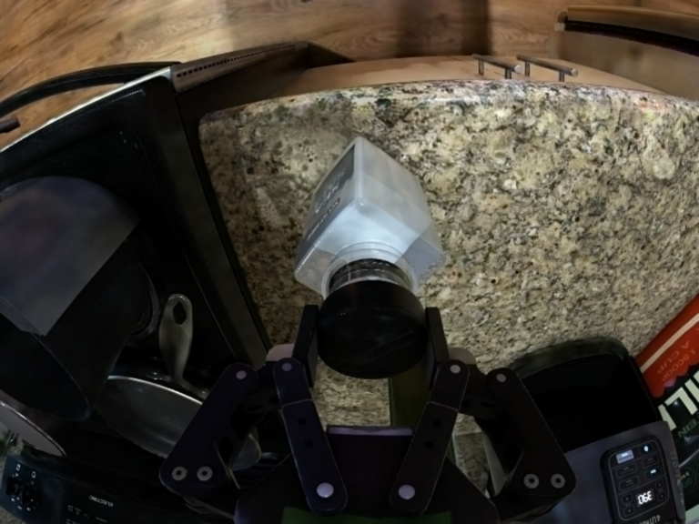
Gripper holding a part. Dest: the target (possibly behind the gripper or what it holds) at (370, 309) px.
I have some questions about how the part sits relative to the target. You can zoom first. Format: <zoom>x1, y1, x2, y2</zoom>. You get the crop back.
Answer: <zoom>270, 240, 440, 410</zoom>
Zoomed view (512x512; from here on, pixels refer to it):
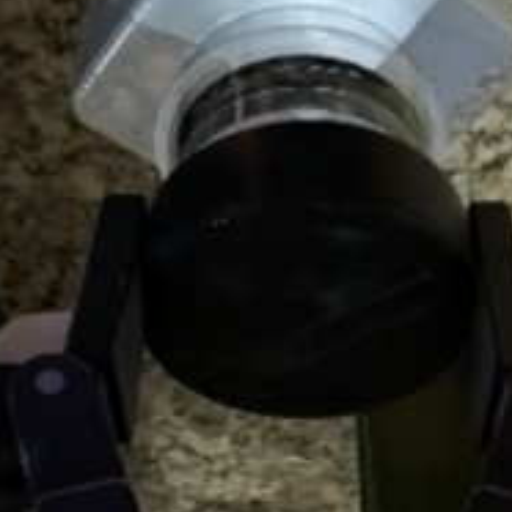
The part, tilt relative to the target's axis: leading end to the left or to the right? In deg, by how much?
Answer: right, 1°
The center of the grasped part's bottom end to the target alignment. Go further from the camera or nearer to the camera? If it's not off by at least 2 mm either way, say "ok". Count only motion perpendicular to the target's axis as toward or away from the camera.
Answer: further
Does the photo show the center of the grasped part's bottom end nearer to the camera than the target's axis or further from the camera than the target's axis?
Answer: nearer
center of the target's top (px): [302, 207]
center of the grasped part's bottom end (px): [306, 239]
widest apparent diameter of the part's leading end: 320 px
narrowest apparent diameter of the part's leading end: 220 px
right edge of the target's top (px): [437, 202]
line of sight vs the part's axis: 46°
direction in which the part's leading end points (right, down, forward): [0.04, -0.60, 0.80]
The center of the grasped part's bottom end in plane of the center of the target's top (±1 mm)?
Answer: no
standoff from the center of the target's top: 11.2 mm
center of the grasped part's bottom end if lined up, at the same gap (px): [303, 252]
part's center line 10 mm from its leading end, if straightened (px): [308, 282]
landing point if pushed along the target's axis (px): [305, 195]
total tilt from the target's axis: 1°
